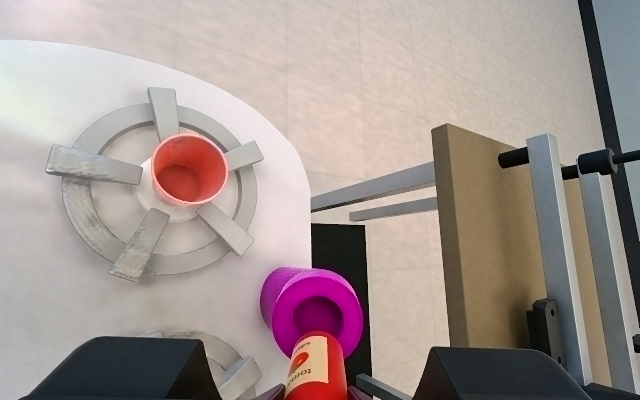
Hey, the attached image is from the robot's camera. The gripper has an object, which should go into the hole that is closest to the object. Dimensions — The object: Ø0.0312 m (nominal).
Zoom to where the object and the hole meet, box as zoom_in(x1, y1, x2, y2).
zoom_in(240, 250, 390, 400)
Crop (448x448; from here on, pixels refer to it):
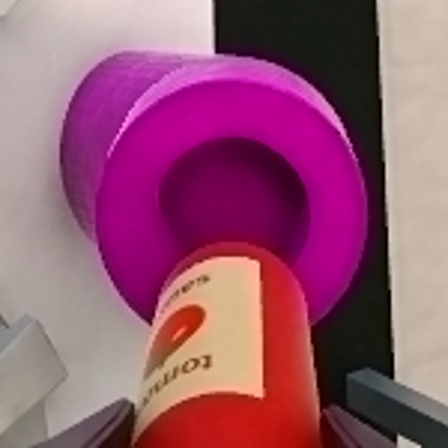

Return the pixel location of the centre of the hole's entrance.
(231, 216)

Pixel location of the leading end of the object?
(232, 312)

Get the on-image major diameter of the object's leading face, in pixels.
149

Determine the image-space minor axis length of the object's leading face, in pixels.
147

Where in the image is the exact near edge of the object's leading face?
(233, 238)

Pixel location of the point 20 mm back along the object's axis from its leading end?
(230, 367)

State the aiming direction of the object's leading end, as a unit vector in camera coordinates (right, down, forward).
[0.01, 0.01, 1.00]

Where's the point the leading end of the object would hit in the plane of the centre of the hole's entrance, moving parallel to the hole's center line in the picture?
(232, 270)

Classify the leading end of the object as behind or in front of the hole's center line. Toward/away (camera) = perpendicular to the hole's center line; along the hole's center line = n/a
behind

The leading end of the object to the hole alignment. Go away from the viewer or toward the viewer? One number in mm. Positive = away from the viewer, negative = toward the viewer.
-12.5

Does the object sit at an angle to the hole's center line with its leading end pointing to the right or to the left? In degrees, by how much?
1° right

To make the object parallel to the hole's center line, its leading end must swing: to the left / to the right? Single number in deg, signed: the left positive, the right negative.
1
